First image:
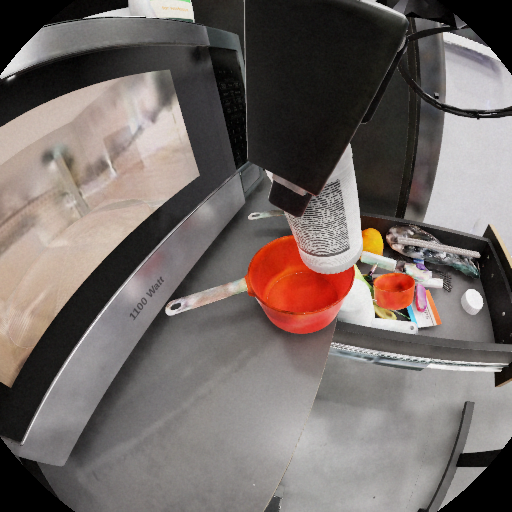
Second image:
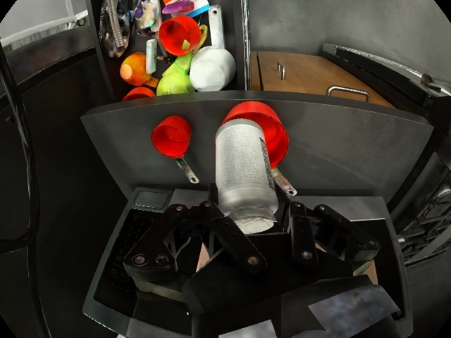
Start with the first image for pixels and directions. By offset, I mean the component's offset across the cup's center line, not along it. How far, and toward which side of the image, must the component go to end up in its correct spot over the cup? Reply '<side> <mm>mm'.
left 26.4mm

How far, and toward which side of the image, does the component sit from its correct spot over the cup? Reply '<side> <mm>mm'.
right 26.4mm

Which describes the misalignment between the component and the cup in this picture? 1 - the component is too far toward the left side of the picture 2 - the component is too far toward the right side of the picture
2

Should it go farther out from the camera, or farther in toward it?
Farther in toward the camera, 8.8 mm.

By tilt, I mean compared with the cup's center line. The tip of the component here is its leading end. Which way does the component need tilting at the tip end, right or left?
Left

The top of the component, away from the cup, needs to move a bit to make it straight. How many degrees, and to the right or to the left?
11.9° to the right

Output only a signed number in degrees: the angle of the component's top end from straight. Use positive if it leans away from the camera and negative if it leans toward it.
-6.1

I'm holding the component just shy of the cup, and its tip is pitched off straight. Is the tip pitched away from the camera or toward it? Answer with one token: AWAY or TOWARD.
AWAY
